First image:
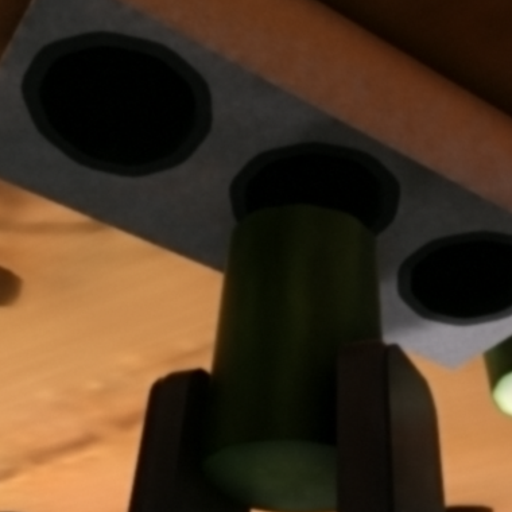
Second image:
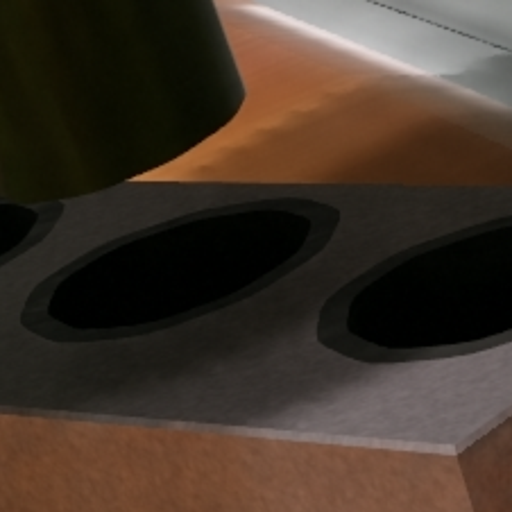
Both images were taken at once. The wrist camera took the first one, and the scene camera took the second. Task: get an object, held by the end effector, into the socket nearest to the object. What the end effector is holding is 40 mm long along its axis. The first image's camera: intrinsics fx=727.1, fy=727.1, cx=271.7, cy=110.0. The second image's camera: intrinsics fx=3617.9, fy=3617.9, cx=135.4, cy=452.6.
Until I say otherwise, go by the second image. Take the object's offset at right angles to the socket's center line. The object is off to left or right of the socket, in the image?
Left

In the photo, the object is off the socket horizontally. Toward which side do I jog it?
The right side

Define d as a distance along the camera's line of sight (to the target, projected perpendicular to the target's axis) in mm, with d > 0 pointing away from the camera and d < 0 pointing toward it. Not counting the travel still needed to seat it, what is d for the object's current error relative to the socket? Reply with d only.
2.8

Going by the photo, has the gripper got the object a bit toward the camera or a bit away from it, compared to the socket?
A bit away from the camera, 2.8 mm.

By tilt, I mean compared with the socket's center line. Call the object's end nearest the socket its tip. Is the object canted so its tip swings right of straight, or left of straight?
Right
